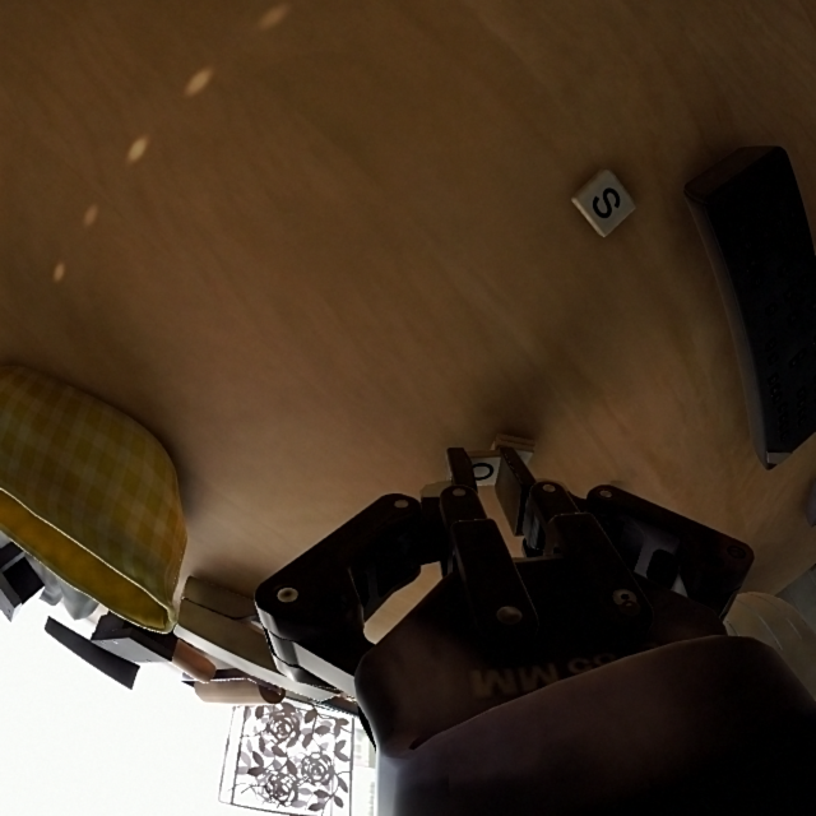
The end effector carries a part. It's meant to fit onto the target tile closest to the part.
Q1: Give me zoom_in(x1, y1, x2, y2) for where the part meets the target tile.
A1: zoom_in(370, 360, 540, 530)
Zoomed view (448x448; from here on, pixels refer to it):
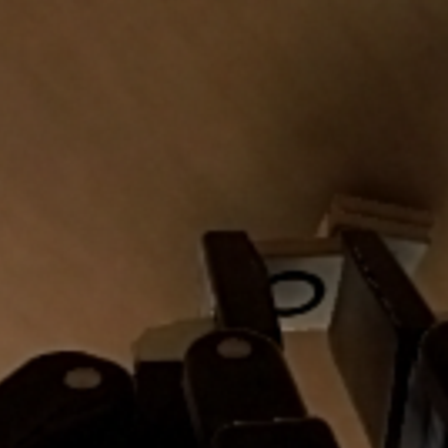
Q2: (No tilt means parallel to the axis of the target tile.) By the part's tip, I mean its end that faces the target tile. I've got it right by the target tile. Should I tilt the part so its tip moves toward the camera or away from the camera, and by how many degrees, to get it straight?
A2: Tip away from the camera, 5°
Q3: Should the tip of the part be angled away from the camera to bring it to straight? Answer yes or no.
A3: yes
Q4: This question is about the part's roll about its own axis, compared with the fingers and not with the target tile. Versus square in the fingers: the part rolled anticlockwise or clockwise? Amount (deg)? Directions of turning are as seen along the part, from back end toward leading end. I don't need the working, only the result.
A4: Clockwise, 1°
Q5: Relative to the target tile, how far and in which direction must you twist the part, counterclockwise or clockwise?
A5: Twist it 14° clockwise.
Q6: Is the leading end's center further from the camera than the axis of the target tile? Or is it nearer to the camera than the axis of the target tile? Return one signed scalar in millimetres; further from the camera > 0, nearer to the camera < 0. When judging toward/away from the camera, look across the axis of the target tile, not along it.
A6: -7.2
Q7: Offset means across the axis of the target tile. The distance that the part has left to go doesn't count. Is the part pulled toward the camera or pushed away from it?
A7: pulled
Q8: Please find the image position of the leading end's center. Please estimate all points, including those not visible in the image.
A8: [285, 275]
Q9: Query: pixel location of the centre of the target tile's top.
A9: [364, 274]
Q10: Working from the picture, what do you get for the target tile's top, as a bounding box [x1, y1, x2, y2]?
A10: [293, 222, 436, 322]
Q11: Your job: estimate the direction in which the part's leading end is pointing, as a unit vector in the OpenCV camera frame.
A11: [-0.02, -0.63, 0.78]
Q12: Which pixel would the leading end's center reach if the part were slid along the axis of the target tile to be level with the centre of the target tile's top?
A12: [283, 265]
